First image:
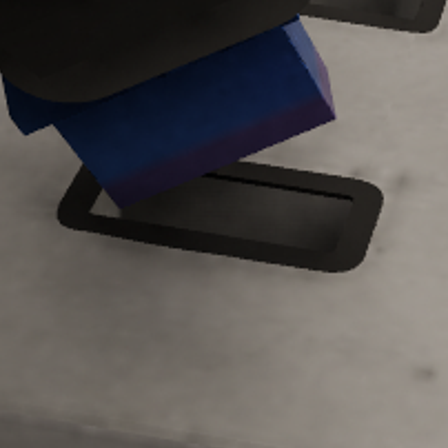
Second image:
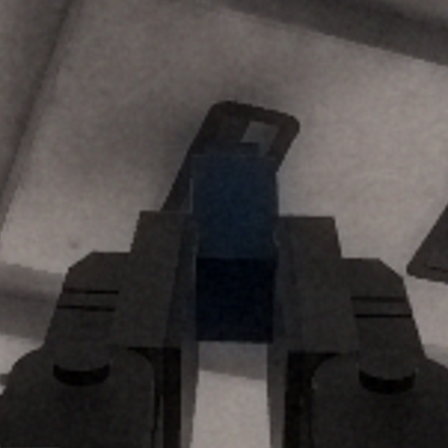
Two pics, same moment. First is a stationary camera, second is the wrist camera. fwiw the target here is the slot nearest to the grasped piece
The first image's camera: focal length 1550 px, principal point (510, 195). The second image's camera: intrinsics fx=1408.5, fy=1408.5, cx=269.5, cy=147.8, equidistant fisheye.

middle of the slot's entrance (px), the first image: (223, 204)
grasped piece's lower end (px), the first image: (225, 139)
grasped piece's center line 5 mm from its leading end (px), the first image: (194, 92)
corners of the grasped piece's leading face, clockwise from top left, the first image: (119, 157), (327, 69), (337, 120), (119, 210)
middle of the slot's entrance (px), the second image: (227, 174)
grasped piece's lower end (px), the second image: (231, 210)
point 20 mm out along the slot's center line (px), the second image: (234, 296)
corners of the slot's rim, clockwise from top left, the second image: (224, 113), (283, 127), (229, 229), (174, 218)
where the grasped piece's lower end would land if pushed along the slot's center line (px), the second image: (229, 175)
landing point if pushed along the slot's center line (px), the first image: (225, 201)
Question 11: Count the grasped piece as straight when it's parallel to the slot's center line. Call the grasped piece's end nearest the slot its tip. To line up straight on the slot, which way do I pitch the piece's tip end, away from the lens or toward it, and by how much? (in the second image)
Toward the lens, 26.7°
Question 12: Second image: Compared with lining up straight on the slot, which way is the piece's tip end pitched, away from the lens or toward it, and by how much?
Away from the lens, 26.7°
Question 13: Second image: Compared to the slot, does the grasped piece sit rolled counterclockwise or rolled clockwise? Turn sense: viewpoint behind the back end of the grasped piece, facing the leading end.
counterclockwise
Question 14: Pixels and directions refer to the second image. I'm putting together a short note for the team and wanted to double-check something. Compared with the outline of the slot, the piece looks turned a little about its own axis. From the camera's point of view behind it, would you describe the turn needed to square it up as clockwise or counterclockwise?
Clockwise
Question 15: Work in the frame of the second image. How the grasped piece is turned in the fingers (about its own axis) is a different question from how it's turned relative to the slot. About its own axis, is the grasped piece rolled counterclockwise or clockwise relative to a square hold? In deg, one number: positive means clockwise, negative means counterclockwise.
-0.8
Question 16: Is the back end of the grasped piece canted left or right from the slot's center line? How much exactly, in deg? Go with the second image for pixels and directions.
left, 0.7°
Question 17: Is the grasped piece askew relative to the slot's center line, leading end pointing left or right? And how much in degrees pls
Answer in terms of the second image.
right, 0.7°
